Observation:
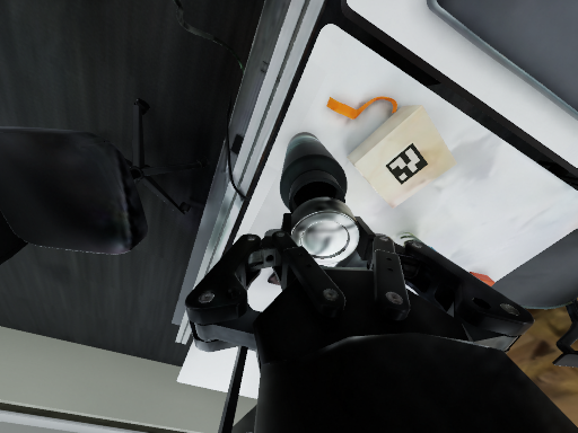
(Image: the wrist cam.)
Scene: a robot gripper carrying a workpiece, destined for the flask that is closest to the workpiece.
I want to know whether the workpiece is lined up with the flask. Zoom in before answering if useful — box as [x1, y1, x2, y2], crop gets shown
[260, 140, 400, 280]
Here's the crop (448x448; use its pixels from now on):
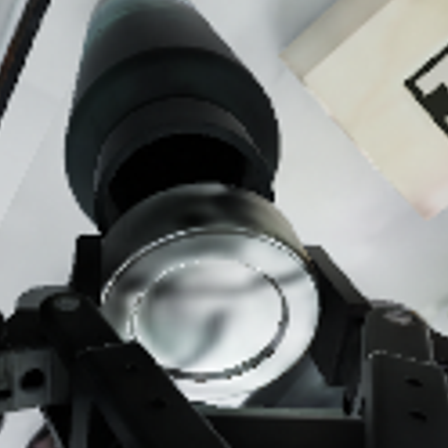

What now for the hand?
Tilt the workpiece's rear end 4° nearer to the camera, pivoting on its leading end. Shift the workpiece 18 mm nearer to the camera. Then push it straight on.
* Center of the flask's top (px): [183, 209]
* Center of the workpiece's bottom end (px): [196, 273]
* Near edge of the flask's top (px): [163, 124]
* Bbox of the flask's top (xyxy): [94, 122, 275, 284]
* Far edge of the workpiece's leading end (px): [214, 346]
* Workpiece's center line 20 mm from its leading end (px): [207, 320]
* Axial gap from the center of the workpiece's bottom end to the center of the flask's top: 5 mm
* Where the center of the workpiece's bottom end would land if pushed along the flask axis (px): [194, 264]
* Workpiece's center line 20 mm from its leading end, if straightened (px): [206, 316]
